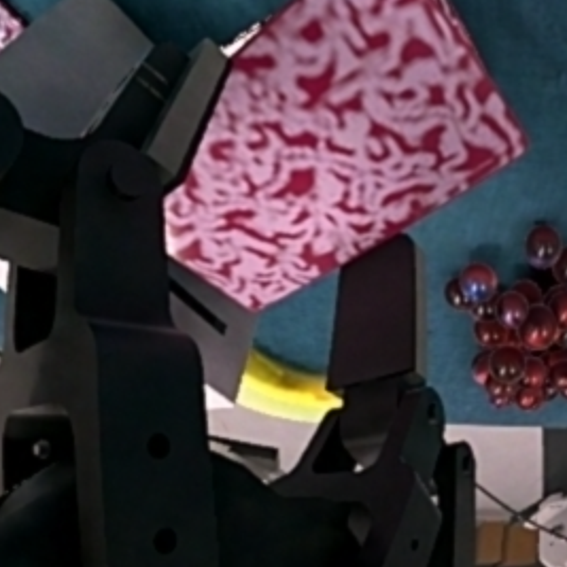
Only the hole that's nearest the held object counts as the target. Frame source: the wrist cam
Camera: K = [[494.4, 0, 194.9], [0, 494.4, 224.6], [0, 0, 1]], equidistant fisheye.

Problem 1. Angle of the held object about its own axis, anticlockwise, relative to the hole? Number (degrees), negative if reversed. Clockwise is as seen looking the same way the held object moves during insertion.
1.3
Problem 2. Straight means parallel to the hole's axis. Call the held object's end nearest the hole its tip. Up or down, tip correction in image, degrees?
Up 11.5°
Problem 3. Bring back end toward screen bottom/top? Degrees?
Toward screen bottom, 11.5°
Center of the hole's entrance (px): (148, 265)
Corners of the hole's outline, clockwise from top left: (74, 191), (216, 317), (213, 326), (68, 201)
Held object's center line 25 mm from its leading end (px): (243, 210)
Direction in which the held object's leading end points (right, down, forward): [-0.64, 0.48, 0.59]
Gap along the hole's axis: 11.8 mm
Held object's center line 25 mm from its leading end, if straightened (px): (250, 230)
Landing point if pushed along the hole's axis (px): (150, 267)
